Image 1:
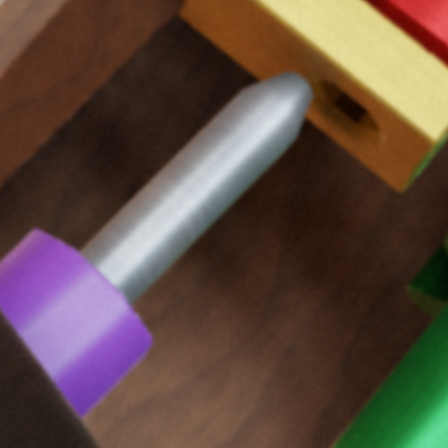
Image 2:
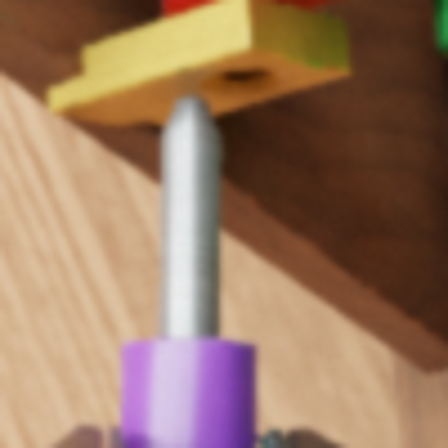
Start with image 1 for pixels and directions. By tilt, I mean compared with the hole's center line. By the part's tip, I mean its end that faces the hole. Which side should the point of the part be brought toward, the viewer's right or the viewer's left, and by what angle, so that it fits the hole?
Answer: The viewer's left, 4°

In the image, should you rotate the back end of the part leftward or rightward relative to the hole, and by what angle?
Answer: Rightward, 4°

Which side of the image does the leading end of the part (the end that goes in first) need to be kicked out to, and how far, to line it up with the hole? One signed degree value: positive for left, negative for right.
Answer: 4°

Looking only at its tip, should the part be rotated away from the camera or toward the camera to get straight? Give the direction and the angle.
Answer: Toward the camera, 2°

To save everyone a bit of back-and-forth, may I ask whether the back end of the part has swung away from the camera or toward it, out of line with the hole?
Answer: Toward

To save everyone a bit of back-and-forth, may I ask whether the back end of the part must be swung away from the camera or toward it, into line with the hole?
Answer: Away

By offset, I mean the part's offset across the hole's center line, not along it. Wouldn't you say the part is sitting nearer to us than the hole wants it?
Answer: Yes

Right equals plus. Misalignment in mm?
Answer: -4 mm

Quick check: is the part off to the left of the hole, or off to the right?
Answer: It's off to the left.

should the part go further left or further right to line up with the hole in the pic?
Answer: further right
